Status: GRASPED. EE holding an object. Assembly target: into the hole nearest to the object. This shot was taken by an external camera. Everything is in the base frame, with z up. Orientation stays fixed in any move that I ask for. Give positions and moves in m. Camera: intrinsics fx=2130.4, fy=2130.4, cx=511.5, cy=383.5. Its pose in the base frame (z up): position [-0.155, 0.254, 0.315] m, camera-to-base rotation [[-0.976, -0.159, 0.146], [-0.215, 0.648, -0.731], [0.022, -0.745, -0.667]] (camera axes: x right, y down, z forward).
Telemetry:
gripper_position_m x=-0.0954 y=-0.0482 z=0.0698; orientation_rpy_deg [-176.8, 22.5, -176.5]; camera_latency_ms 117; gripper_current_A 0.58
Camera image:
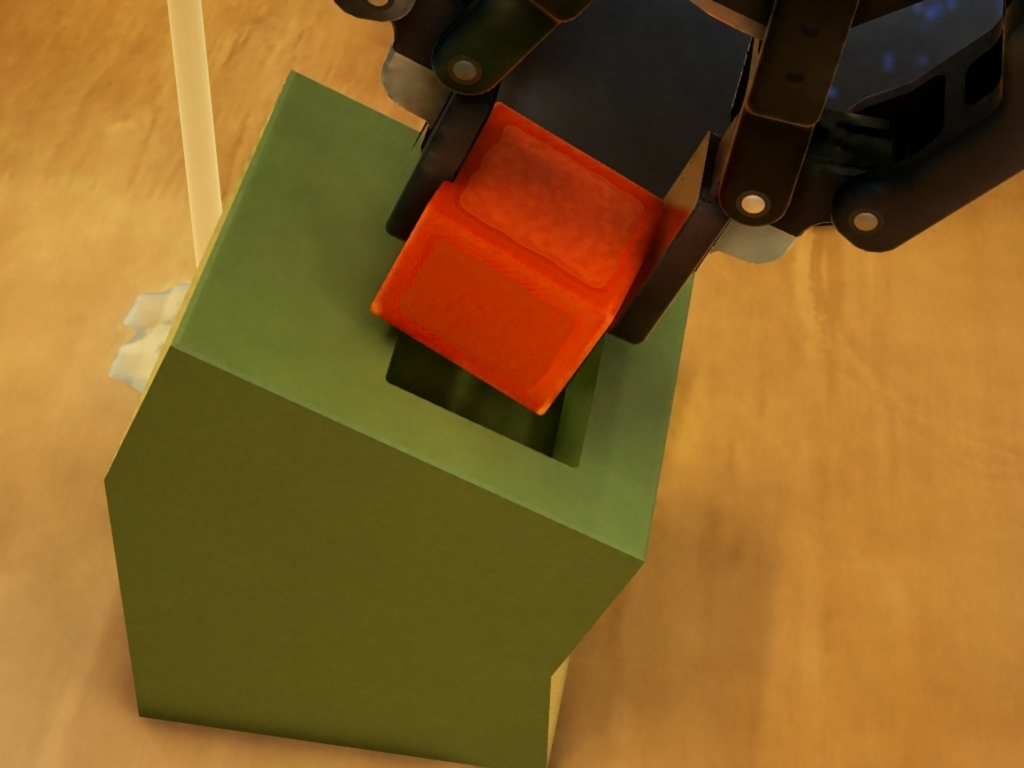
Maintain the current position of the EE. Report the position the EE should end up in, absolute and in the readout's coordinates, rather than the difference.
x=-0.0954 y=-0.0482 z=0.0698

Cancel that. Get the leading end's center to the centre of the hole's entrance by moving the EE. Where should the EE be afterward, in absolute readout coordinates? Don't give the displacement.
x=-0.0984 y=-0.0430 z=0.0626
